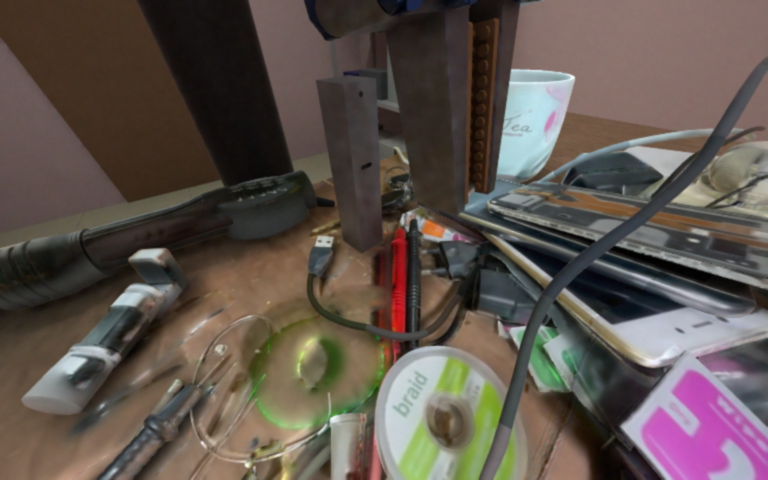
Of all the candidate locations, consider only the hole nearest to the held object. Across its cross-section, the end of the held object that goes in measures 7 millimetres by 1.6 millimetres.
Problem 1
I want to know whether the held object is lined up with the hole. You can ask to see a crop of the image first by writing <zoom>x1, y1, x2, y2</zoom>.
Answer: <zoom>330, 120, 430, 220</zoom>
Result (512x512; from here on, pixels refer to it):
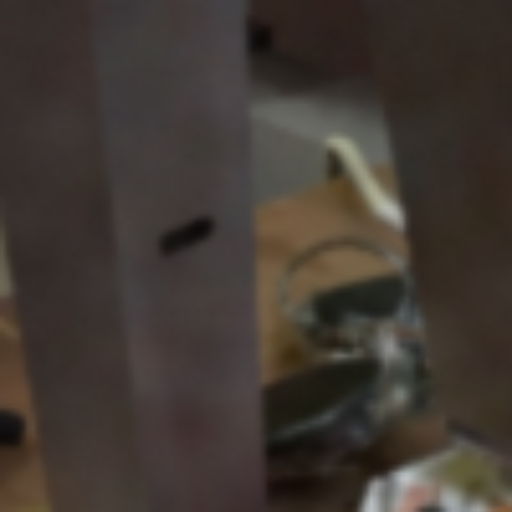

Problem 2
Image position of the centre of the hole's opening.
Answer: [187, 235]

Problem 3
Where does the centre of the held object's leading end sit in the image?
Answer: [411, 317]

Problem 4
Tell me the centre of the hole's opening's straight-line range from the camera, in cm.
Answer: 14.7 cm

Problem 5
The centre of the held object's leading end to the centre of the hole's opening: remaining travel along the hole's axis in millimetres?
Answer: 34 mm

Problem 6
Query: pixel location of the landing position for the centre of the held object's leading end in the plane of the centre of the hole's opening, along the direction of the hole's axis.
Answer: [172, 222]

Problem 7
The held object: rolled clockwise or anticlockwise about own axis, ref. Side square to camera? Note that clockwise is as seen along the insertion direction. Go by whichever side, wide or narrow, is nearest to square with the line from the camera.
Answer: Anticlockwise

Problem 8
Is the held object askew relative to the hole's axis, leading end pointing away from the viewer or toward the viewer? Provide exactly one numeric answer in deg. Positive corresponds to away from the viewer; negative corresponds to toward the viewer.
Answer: 8

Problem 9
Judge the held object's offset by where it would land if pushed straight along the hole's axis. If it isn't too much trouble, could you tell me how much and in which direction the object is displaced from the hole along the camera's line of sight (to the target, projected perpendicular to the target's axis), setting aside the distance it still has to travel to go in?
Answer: 3 mm toward the camera

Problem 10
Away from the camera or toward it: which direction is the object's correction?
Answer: Away from the camera.

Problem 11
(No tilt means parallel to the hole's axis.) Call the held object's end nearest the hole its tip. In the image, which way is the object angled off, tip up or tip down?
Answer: Tip down

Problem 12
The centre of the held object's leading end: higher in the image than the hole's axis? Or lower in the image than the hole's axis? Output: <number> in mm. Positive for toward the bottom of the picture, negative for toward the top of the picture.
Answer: -1

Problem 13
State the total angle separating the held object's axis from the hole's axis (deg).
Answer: 13°
